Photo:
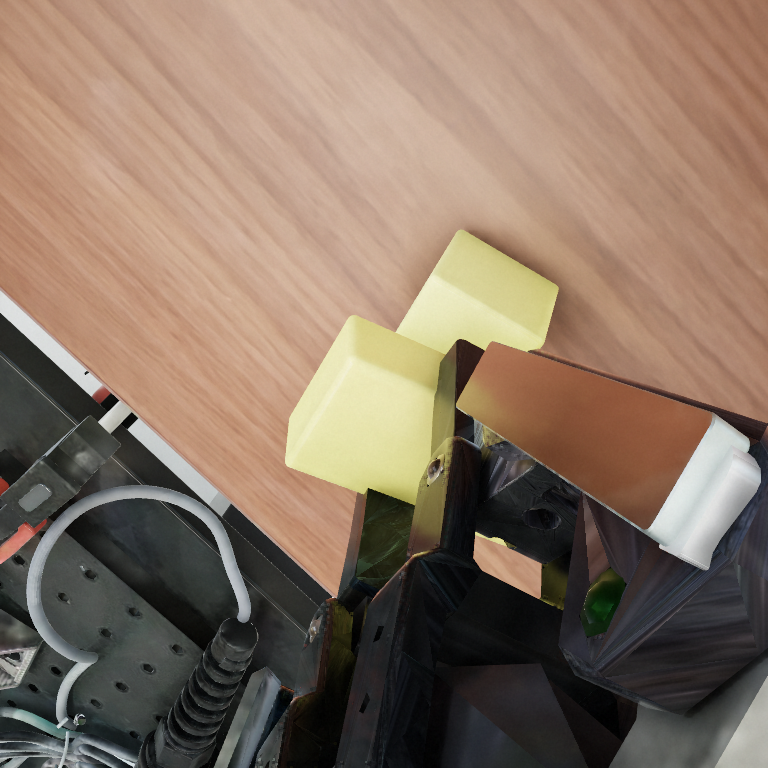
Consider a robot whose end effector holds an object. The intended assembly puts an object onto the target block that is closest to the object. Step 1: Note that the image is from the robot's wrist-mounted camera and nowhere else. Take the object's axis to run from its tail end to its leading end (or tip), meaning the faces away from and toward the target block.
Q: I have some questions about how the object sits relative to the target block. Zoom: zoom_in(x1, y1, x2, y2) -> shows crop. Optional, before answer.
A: zoom_in(200, 190, 670, 660)
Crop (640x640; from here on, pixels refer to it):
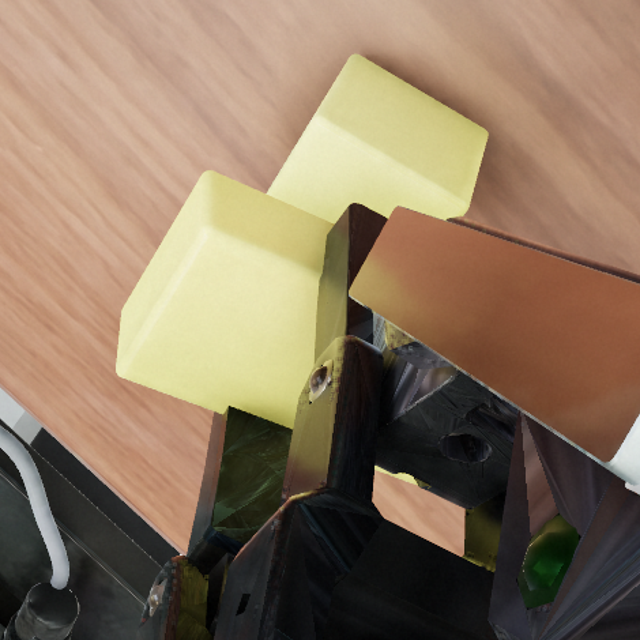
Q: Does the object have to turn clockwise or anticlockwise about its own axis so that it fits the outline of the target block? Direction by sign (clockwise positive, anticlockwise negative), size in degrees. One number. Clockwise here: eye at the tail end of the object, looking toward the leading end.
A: -2
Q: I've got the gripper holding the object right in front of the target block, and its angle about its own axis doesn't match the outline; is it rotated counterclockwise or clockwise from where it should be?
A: It's rotated 2° clockwise from where it should be.
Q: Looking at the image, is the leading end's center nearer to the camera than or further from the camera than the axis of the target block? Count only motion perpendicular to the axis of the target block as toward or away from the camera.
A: Further
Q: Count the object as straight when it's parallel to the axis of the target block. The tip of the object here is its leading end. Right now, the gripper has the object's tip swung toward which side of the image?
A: Left
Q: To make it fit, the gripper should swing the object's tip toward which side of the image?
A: Right
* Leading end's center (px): (338,313)
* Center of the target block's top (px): (349,224)
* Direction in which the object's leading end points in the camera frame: [-0.04, -0.58, 0.81]
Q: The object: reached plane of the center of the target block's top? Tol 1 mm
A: No
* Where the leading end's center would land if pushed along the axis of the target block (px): (364,249)
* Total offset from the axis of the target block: 5.1 mm
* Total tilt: 19°
